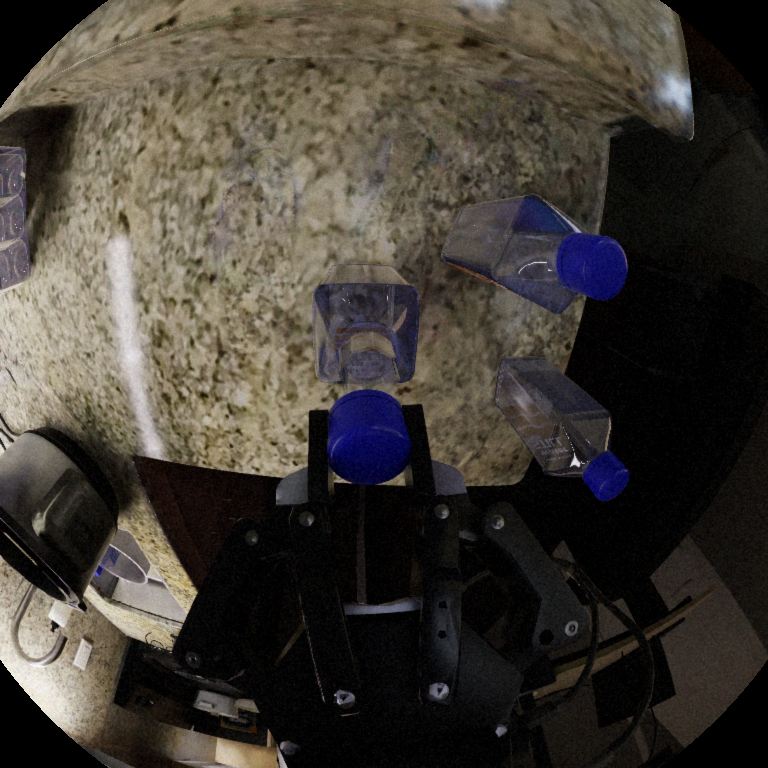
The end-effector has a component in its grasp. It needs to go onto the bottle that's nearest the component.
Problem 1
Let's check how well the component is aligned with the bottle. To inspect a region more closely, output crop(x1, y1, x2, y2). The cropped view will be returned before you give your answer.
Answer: crop(260, 310, 470, 520)
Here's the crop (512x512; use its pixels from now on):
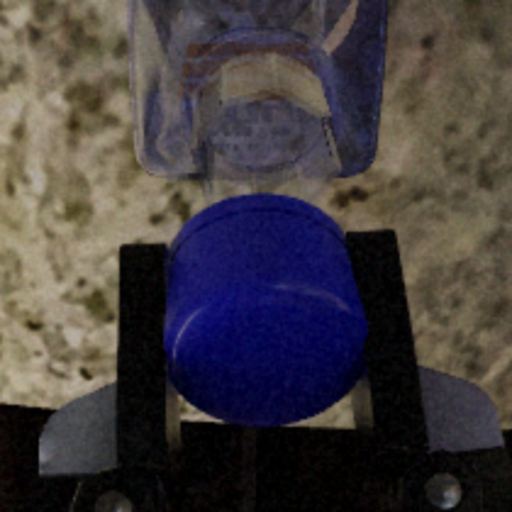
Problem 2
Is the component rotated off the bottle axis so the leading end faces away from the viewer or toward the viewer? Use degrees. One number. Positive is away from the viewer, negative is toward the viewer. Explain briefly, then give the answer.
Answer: Leading end at (259,272)
20 mm back along its center line: (267,356)
If it were straight, that would be at (264,346)
The difference has a component of 10.9 px away from the viewer
At about 5.28 px/mm, that's 10.9 / 5.28 = 2.1 mm
Its rear end leans asin(2.1 / 20) = 6° that way, so its leading end points toward the viewer
=> -6
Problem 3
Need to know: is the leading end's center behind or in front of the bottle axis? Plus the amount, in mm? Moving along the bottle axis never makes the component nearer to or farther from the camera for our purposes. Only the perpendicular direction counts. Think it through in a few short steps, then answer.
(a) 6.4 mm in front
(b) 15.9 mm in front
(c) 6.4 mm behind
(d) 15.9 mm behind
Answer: Leading end at (259,272), bottle at (266,159)
Gap along the axis ≈ 10.4 mm
Pushed straight on, it lands at (257,240)
Its miss has a component of 80.9 px away from the viewer
Scale that way ≈ 5.09 px/mm
Offset = 80.9 / 5.09 = 15.9 mm
=> d
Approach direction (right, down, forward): [-0.08, -0.44, 0.89]
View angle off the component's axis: 39°
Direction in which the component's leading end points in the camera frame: [-0.10, -0.53, 0.84]
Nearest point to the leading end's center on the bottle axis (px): (269,186)
